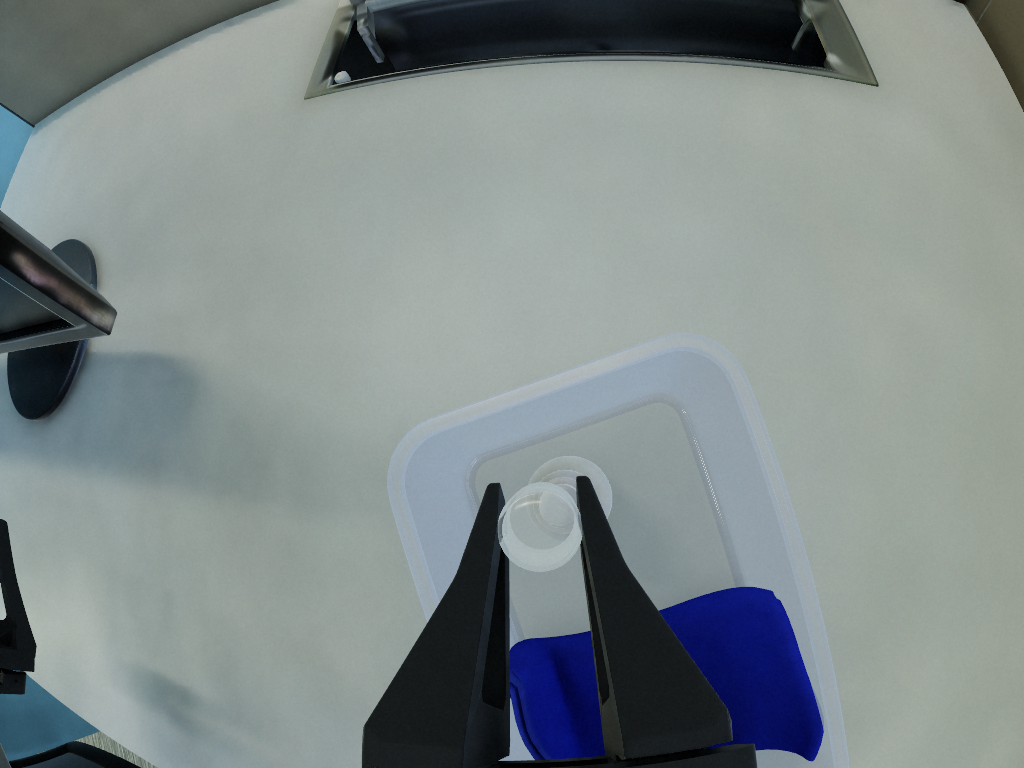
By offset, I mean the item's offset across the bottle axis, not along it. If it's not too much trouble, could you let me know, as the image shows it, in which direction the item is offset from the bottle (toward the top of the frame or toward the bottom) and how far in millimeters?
Toward the bottom of the frame, 3.1 mm
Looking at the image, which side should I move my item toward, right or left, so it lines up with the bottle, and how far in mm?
Right, 4.2 mm
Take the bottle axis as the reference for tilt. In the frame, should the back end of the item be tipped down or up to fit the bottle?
up
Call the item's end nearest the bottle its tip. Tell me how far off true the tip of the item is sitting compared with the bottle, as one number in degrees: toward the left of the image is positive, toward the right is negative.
5.2°
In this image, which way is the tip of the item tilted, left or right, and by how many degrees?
Left, 5.2 degrees
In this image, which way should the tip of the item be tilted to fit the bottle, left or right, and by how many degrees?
Right, 5.2 degrees
